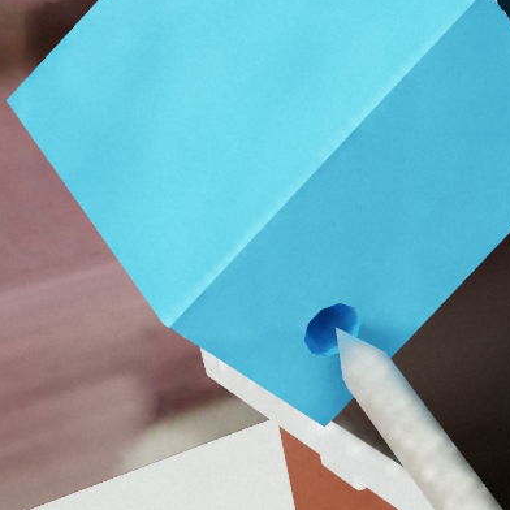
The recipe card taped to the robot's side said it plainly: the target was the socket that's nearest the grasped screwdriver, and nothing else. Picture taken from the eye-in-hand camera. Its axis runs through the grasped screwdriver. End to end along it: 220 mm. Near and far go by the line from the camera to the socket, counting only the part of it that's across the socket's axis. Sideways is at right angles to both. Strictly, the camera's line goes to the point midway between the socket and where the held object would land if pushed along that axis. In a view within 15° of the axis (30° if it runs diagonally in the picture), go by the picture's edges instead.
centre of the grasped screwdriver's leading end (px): (335, 327)
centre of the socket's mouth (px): (333, 330)
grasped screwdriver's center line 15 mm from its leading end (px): (416, 438)
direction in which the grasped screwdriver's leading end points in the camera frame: [-0.54, -0.67, 0.50]
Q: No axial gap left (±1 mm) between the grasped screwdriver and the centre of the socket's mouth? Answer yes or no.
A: yes
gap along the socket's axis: 0 mm
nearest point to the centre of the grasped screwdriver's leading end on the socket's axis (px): (333, 330)
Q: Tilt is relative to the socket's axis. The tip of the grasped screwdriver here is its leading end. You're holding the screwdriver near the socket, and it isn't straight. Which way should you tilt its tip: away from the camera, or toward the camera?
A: away
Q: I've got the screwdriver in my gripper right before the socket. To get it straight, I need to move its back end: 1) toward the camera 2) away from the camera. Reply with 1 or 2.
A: 1
